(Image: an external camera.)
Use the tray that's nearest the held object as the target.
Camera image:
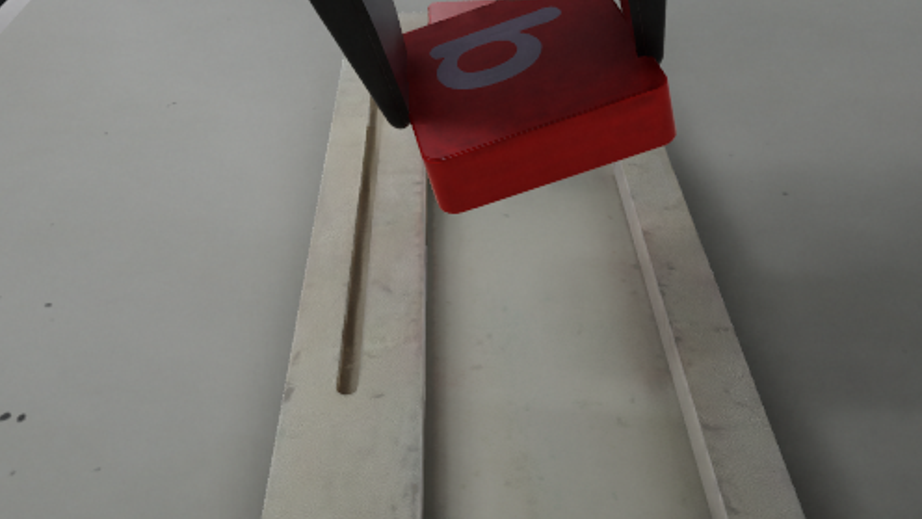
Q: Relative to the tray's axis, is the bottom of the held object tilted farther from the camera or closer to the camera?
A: farther

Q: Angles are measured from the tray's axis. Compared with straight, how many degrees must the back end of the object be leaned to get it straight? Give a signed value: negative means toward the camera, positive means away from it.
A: +12°

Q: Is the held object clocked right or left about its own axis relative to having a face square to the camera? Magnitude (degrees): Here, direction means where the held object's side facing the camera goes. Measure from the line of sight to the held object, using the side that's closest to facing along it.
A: right, 6 degrees

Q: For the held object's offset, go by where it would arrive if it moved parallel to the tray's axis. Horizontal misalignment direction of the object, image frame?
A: left

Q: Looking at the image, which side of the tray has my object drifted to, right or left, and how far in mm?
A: Left, 1.8 mm

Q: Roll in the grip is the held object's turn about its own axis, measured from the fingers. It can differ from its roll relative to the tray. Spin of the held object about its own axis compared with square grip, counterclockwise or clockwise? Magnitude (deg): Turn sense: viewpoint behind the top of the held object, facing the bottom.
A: counterclockwise, 9 degrees

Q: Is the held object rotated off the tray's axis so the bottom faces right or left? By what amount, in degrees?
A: right, 12 degrees

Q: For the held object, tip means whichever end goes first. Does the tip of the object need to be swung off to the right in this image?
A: No.

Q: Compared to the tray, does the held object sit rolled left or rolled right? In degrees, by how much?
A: right, 10 degrees

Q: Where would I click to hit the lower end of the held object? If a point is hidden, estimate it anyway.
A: (529, 112)

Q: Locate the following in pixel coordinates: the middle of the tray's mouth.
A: (539, 285)

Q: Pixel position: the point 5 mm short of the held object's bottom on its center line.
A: (521, 84)

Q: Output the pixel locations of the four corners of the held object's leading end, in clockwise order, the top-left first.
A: (400, 89), (603, 19), (682, 141), (443, 221)

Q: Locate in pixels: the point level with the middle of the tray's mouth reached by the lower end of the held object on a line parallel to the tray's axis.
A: (527, 285)
